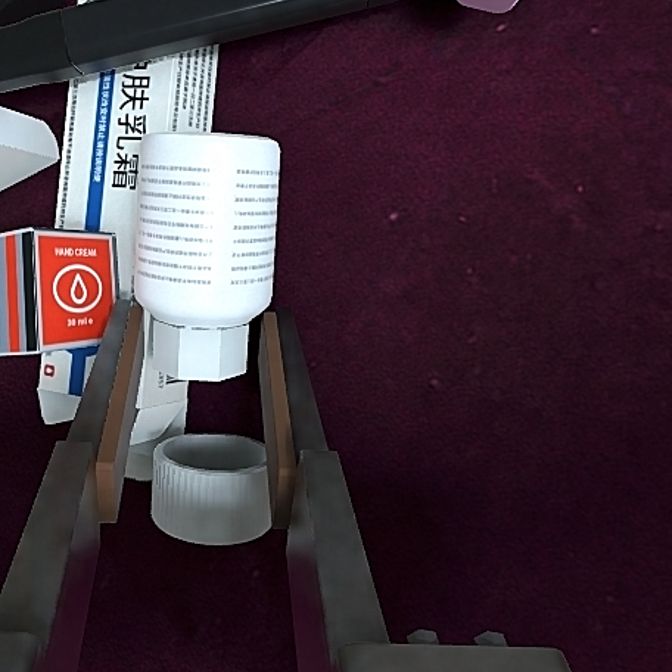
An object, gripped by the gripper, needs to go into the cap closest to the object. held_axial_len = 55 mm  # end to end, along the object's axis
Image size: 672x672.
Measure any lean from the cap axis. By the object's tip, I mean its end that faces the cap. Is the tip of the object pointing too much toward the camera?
No
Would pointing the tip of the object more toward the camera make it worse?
No
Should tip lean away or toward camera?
toward
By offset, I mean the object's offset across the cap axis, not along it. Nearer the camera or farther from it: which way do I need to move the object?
Nearer the camera.
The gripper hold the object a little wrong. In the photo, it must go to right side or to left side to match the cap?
Right side
